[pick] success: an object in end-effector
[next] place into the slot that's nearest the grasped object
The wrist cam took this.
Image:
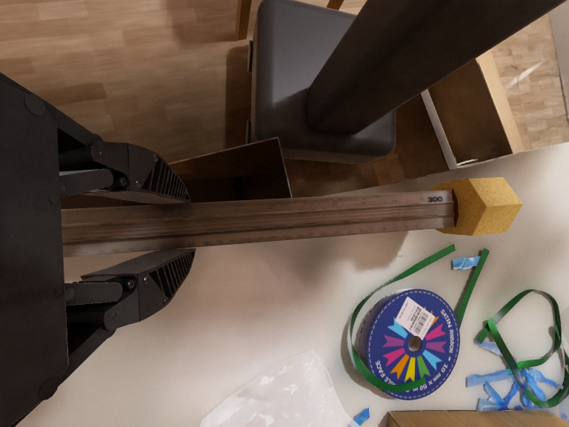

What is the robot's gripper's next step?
Tilt the object's rear end 3.9° nearer to the camera, pivoting on its leading end. Then slide it straight in.

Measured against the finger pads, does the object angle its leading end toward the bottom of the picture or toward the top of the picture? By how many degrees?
down, 0.7°

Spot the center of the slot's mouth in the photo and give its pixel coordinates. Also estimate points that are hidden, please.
[455, 207]

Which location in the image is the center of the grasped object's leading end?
[452, 208]

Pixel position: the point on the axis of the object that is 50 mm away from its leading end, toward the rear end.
[399, 212]

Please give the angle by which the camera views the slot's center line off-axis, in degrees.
42.7°

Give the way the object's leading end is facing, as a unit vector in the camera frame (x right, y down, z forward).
[0.98, -0.06, 0.17]

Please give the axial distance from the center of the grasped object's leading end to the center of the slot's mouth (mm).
3.3 mm

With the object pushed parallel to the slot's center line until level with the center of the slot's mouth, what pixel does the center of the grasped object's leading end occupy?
[456, 208]
